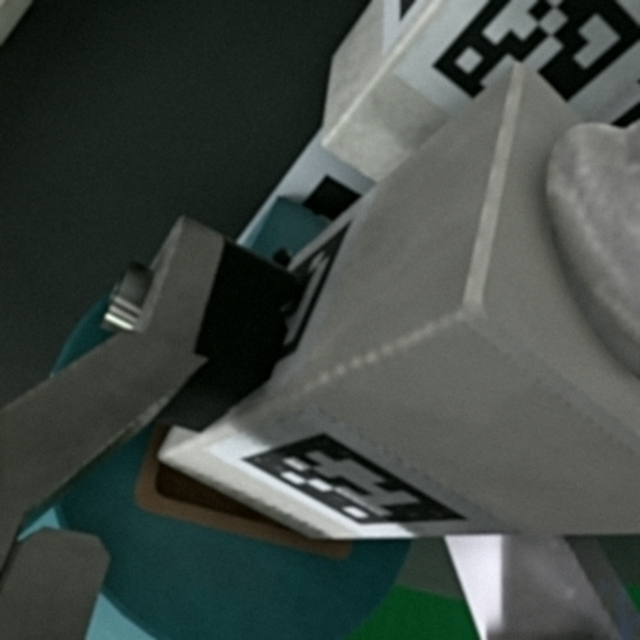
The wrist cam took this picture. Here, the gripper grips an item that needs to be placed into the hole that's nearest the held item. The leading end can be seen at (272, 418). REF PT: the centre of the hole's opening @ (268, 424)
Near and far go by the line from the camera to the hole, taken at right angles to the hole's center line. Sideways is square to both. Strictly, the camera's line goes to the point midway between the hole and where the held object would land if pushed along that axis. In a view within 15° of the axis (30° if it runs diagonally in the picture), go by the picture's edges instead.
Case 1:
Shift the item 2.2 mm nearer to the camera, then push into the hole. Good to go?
Not yet. That move goes the wrong way. Tilt the item's back end 6.5 degrees toward the top of the picture and 5.9 degrees further from the camera, pivoting on its leading end. Roll it 10.3 degrees anticlockwise, as seen from its back end. Move the item 2.2 mm further from the camera. Then push it straight in.
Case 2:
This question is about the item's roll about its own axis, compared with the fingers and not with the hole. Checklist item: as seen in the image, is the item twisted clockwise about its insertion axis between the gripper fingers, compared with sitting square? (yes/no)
Yes
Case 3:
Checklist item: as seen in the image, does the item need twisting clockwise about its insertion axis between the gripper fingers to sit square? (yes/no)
No
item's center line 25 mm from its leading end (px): (356, 384)
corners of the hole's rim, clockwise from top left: (202, 313), (350, 375), (340, 544), (150, 494)
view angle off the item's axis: 29.3 degrees
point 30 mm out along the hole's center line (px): (365, 355)
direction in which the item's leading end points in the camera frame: [-0.53, 0.34, 0.78]
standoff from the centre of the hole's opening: 5.2 mm
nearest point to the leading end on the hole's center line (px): (282, 414)
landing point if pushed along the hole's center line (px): (259, 428)
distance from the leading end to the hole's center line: 2.2 mm
